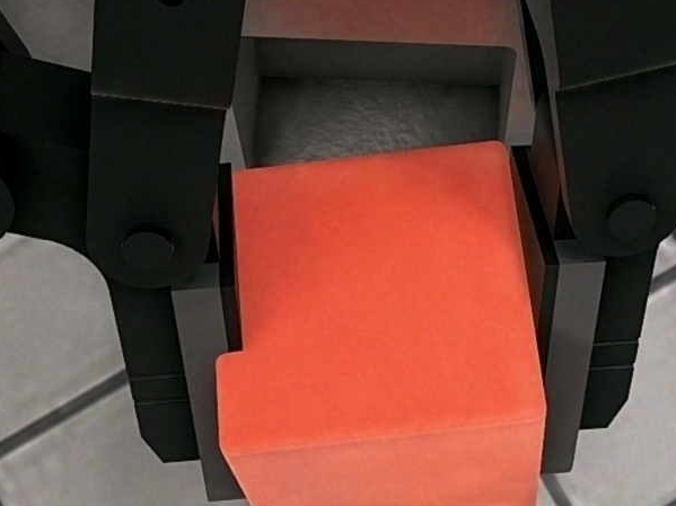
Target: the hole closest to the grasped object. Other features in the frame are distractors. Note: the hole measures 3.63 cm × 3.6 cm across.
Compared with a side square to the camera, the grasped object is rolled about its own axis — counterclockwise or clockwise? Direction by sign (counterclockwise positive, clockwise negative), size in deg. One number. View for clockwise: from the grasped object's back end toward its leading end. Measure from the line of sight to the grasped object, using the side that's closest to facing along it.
2.0
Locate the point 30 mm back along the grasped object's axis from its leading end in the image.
[389, 444]
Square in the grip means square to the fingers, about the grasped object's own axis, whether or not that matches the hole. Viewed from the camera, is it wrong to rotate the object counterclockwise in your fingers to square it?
Yes
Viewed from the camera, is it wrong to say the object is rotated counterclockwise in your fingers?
No
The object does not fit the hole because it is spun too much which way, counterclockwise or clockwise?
counterclockwise
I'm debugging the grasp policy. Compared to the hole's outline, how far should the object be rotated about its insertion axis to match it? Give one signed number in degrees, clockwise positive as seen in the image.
3.5°
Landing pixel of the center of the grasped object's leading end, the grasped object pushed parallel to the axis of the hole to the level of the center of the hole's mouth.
[374, 121]
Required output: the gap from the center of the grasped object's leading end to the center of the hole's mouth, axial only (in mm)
15.9 mm
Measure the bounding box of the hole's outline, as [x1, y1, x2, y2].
[216, 34, 517, 194]
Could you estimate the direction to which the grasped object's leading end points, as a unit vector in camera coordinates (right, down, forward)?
[-0.10, -0.91, 0.39]
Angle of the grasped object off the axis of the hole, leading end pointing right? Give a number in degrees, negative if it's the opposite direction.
-8.0
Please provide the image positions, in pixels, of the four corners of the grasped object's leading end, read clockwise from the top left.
[205, 169], [505, 134], [503, 276], [254, 304]
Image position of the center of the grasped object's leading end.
[368, 227]
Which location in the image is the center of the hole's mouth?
[370, 122]
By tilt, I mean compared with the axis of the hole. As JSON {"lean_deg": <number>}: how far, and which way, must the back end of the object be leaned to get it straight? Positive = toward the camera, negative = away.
{"lean_deg": -3.2}
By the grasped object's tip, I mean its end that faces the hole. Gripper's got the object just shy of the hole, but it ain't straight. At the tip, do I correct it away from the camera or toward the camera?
Toward
